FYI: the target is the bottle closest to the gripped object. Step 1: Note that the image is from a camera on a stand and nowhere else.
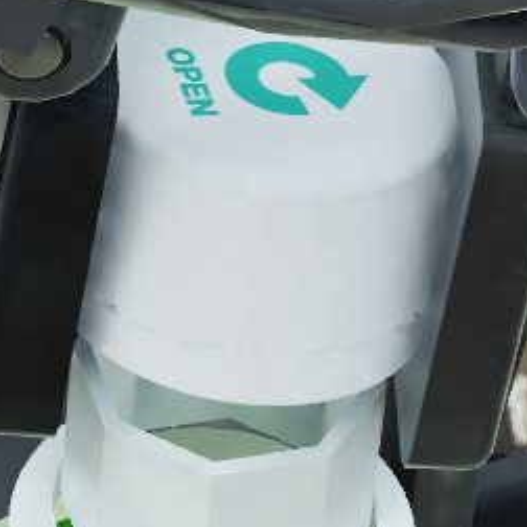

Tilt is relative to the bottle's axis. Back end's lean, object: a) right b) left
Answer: a
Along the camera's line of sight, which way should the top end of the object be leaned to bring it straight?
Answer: Toward the camera
